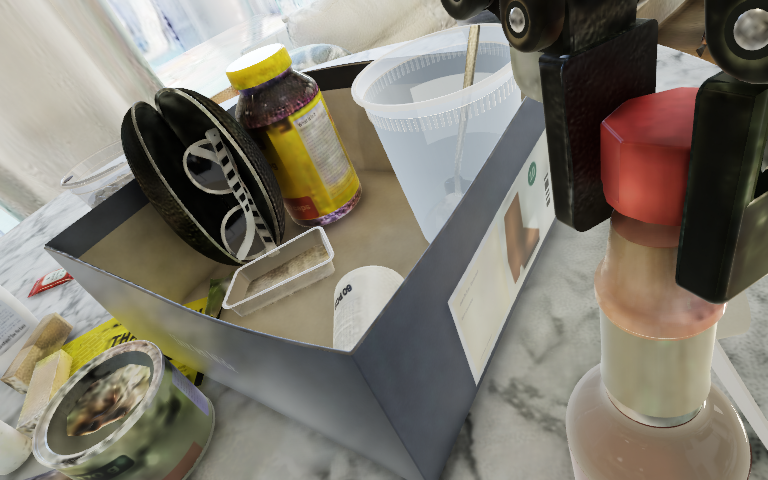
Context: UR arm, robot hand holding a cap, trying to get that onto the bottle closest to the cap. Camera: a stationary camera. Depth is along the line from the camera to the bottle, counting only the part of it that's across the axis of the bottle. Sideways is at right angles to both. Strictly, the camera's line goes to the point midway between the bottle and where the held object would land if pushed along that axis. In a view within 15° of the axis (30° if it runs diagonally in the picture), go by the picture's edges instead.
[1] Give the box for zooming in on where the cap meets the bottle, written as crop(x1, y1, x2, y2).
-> crop(548, 60, 768, 280)
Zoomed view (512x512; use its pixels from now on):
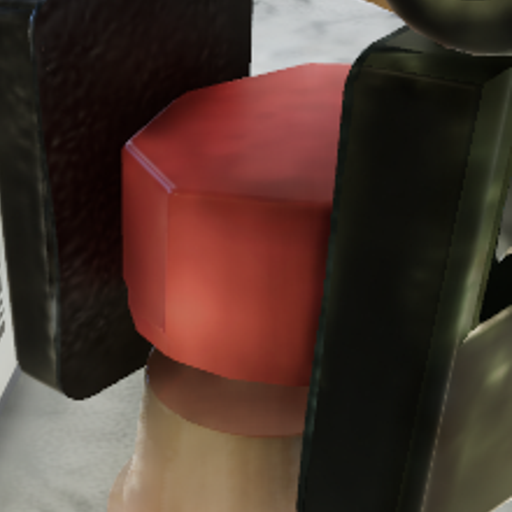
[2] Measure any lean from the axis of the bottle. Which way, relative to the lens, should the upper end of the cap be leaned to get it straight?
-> Toward the lens
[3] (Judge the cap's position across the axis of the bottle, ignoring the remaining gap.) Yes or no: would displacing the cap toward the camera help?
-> No
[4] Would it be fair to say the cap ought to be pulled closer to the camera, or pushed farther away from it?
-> pushed
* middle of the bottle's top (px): (262, 365)
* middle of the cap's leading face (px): (297, 297)
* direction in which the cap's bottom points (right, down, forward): [0.27, 0.79, 0.55]
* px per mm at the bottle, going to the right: 13.6
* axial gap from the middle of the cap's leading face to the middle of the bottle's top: 7.7 mm
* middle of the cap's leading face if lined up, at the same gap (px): (266, 292)
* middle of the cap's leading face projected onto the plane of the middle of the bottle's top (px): (292, 370)
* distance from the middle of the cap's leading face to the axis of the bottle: 2.2 mm
